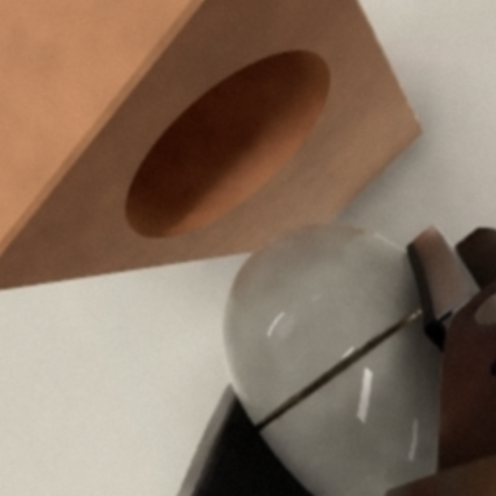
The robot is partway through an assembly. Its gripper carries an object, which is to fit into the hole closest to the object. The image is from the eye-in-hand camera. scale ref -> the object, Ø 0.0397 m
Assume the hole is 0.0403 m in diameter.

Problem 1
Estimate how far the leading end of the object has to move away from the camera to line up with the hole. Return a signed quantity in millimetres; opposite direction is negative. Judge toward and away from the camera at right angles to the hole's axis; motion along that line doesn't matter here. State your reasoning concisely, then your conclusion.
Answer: Leading end at (268, 244), hole at (236, 154)
Gap along the axis ≈ 12.3 mm
Pushed straight in, it lands at (225, 194)
Its miss has a component of 22.8 px further from the camera
Scale that way ≈ 2.22 px/mm
Offset = 22.8 / 2.22 = 10.3 mm
Final answer: -10.3
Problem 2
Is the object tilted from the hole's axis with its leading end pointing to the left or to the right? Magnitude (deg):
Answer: Right, 5°
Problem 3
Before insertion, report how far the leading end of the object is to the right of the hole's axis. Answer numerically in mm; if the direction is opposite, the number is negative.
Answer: -6.0
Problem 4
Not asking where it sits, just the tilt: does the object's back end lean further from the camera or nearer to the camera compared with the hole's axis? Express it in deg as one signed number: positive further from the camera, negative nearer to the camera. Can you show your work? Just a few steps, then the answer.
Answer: If it were straight, the object would be seen about 77° from end-on
It's seen about 74° from end-on
Its back end leans 77 - 74 = 3° nearer to the camera, so its leading end points further from the camera
Final answer: -3
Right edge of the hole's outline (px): (330, 74)
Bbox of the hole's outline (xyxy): [125, 51, 329, 237]
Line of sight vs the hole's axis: 68°
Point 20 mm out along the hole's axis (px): (317, 246)
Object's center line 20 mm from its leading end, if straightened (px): (341, 327)
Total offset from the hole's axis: 11.9 mm
